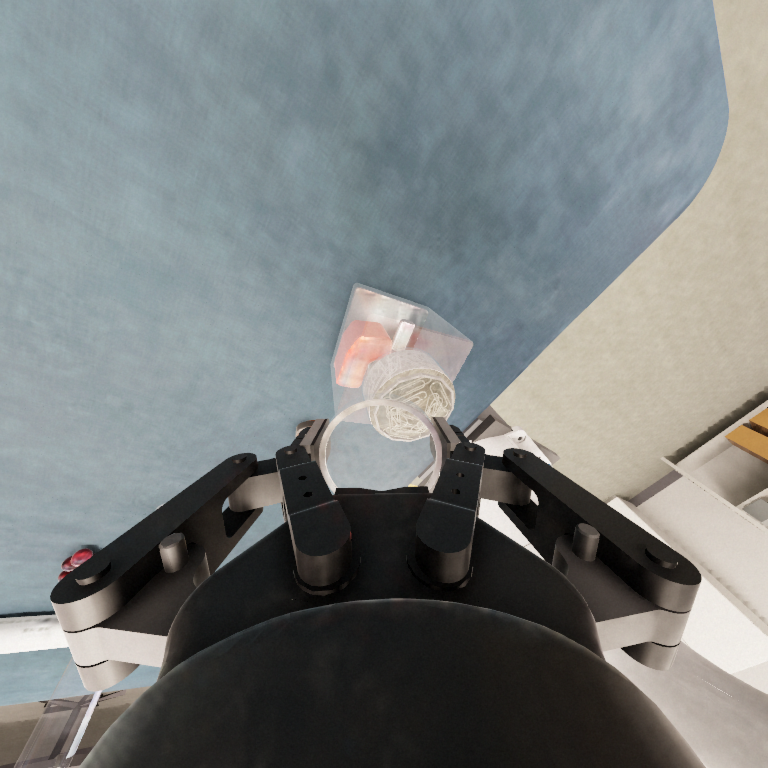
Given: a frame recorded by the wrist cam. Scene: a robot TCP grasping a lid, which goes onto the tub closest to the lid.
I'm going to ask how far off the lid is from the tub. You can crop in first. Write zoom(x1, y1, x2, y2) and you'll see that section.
zoom(220, 310, 490, 580)
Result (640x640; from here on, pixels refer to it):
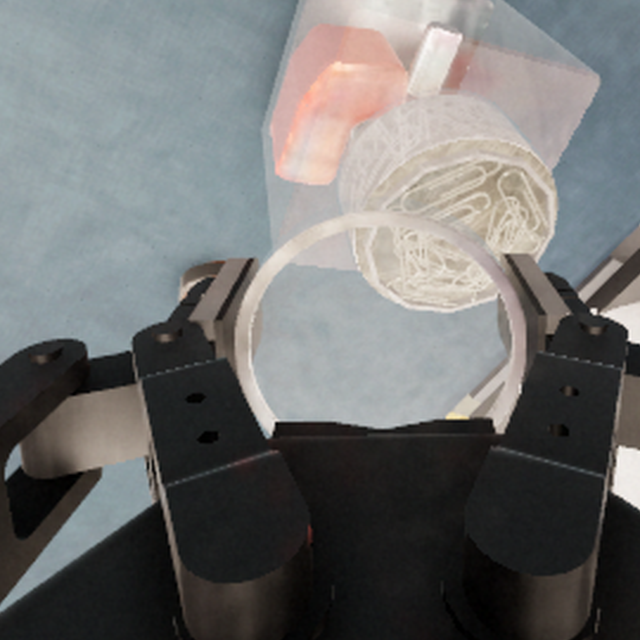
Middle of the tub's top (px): (463, 240)
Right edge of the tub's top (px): (556, 203)
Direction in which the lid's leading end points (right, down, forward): [-0.02, -0.22, 0.98]
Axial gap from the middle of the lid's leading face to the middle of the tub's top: 26.8 mm
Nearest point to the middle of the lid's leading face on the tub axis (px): (499, 310)
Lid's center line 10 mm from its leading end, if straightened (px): (390, 360)
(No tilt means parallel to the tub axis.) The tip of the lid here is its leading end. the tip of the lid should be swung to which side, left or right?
left
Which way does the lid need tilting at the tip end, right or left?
Left
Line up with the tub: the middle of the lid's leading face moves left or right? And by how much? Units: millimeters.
Right, 26.9 mm
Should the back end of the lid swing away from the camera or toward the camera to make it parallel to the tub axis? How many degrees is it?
Away, 23 degrees
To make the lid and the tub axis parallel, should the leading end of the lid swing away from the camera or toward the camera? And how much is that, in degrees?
Toward, 23 degrees
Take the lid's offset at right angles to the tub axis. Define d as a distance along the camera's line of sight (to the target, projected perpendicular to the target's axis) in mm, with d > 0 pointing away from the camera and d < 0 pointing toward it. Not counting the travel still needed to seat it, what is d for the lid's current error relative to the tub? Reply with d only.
-10.1
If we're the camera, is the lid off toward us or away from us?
toward us
